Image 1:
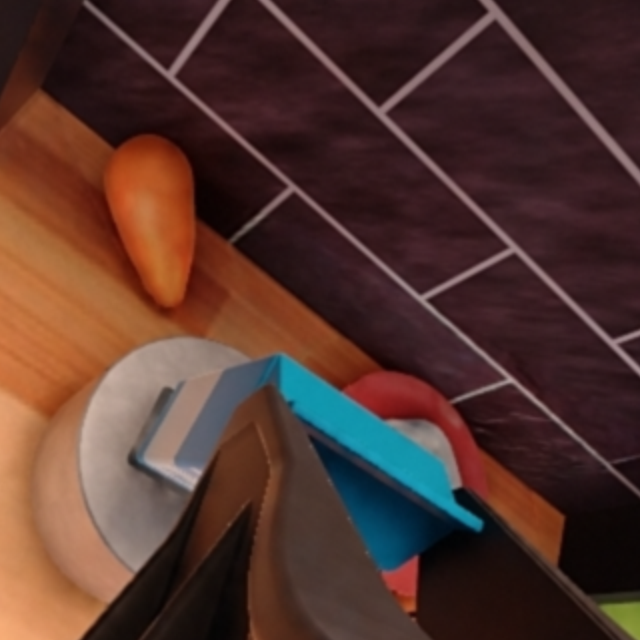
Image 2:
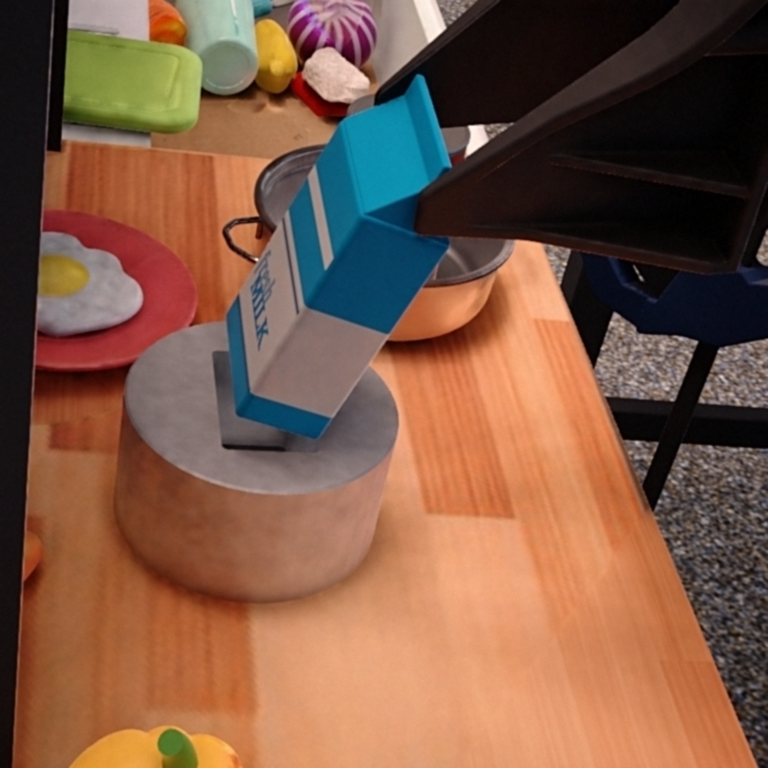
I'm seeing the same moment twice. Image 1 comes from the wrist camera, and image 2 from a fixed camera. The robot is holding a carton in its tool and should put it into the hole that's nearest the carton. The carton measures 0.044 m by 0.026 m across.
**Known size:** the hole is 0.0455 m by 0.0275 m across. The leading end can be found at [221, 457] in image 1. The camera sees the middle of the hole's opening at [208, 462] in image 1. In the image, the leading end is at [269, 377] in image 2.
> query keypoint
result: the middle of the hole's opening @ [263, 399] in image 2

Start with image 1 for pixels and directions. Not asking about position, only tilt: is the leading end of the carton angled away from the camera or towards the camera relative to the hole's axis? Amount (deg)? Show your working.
Leading end at [221, 457]
50 mm back along its center line: [290, 462]
If it were straight, that would be at [328, 411]
The difference has a component of 47.3 px towards the camera
At about 3.35 px/mm, that's 47.3 / 3.35 = 14.1 mm
Its tail end leans asin(14.1 / 50) = 16° that way, so its leading end points away from the camera
Answer: Away, 16 degrees
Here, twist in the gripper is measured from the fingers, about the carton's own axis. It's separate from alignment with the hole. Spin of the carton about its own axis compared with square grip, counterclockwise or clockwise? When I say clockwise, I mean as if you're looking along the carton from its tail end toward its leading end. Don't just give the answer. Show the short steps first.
Across its leading end, its midline runs from [199, 497] to [243, 418]
Square in the fingers, that would run from [203, 498] to [239, 416]
So it's rolled about 5° clockwise
Answer: Clockwise
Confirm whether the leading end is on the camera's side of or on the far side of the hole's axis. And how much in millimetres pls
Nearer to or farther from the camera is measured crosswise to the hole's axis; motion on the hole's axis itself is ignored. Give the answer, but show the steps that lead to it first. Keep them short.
Image 1: leading end at [221, 457], hole at [208, 462]
Image 2: leading end at [269, 377], hole at [263, 399]
Let g be the gap along the axis, d the offset away from image 1's camera, and s the offset downward in image 1
s ≈ 0.1 mm
In image 1 it looks 4.0 mm out along the axis: 0.52 g + 0.85 d = 4.0
In image 2 it looks 6.6 mm out along the axis: 0.79 g + 0.28 d + 0.54 s = 6.6
Solving: g = 8.5 mm, d = -0.5 mm
Answer: Camera's side, 0.5 mm
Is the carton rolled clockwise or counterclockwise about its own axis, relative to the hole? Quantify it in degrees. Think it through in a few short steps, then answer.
Across its leading end, its midline runs from [199, 497] to [243, 418]
Matched to the hole, that would run from [199, 496] to [243, 418]
So it's rolled about 1° counterclockwise
Answer: Counterclockwise, 1 degree
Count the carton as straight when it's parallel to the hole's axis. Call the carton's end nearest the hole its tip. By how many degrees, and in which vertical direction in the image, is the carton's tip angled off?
8° up
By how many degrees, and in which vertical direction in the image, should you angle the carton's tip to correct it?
8° down
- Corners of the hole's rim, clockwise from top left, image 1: [164, 383], [281, 462], [252, 539], [124, 462]
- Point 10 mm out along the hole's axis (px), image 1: [225, 454]
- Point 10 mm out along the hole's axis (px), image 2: [268, 372]
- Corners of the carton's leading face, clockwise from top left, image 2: [223, 315], [302, 340], [318, 443], [233, 418]
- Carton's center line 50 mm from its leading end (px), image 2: [352, 248]
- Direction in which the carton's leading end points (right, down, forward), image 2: [-0.48, 0.69, 0.54]
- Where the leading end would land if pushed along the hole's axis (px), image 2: [265, 400]
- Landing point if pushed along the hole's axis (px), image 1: [207, 463]
